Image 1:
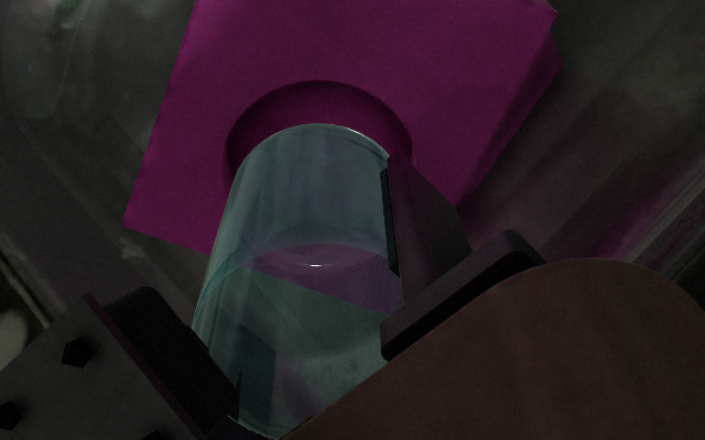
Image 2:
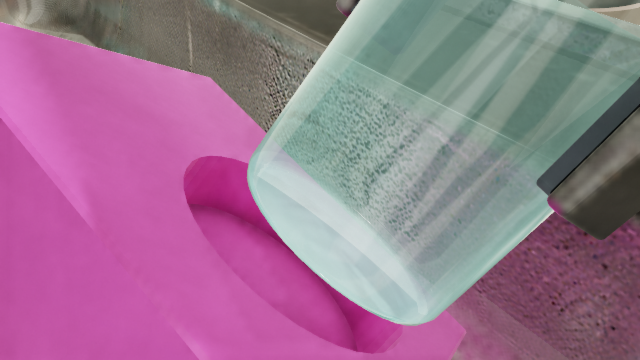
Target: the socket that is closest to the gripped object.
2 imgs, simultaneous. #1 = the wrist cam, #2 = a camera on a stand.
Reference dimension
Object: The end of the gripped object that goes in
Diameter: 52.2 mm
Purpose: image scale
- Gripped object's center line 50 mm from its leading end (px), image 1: (319,296)
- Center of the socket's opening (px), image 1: (319,173)
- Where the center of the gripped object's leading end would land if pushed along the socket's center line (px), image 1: (318,189)
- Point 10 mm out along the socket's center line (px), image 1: (319,188)
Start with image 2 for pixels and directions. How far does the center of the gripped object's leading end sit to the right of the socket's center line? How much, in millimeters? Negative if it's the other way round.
5.5
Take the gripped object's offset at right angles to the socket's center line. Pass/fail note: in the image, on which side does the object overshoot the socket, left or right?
Right
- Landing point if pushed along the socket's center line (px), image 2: (319,260)
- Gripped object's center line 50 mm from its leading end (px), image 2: (502,52)
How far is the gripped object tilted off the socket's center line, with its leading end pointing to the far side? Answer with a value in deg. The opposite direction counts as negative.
-1
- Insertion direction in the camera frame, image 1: [-0.03, -0.48, 0.88]
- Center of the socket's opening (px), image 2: (299,244)
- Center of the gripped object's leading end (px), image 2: (338,238)
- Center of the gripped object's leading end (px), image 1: (318,200)
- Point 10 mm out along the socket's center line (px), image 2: (328,211)
